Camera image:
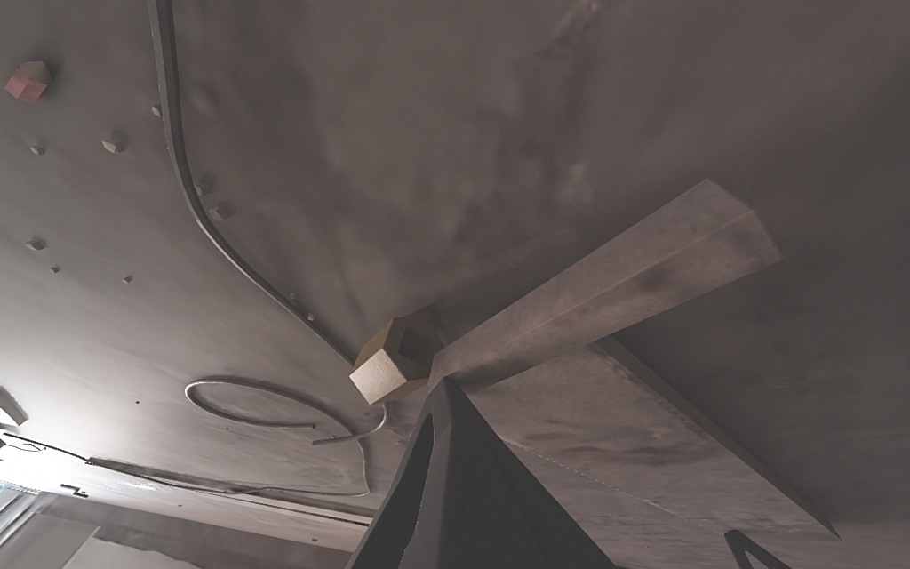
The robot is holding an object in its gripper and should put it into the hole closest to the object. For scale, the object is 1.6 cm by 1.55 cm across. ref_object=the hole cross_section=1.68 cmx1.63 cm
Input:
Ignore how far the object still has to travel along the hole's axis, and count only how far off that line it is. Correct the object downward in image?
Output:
No
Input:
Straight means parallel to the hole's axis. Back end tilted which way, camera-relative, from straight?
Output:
Toward the camera.
